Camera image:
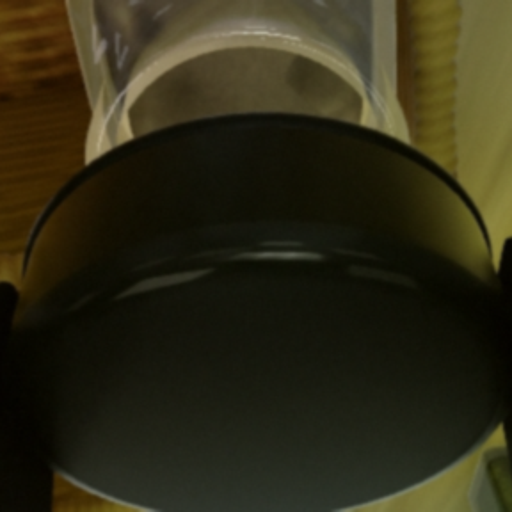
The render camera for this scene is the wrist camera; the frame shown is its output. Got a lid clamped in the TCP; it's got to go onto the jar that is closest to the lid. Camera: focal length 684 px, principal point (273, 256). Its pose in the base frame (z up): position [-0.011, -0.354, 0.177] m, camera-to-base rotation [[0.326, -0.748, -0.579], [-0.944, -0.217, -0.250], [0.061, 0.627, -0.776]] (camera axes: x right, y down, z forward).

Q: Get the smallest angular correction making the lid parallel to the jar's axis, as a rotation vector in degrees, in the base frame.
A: [-2, 8, 0]
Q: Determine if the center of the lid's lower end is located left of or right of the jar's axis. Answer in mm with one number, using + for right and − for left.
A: 0
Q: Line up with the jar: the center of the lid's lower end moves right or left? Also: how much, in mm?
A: 0 mm
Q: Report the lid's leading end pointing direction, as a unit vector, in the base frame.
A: [0.13, 0.03, -0.99]
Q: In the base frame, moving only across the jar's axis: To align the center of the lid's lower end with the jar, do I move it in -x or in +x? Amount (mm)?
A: 1 mm +x
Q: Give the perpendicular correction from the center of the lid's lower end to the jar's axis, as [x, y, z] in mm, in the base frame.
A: [1.3, 0.7, 0.0]
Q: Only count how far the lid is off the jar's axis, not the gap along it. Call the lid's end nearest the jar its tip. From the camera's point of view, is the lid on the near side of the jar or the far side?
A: The far side.
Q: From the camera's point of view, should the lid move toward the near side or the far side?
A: Toward the near side.
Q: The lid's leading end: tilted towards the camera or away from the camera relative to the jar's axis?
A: towards
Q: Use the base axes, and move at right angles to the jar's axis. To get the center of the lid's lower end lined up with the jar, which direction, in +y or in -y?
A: +y
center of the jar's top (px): (250, 182)
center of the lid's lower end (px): (260, 299)
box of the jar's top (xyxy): [82, 19, 413, 302]
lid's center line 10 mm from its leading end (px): (264, 388)
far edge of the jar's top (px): (258, 302)
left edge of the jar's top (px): (85, 192)
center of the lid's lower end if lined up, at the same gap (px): (257, 287)
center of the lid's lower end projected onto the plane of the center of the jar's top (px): (253, 193)
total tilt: 8 degrees
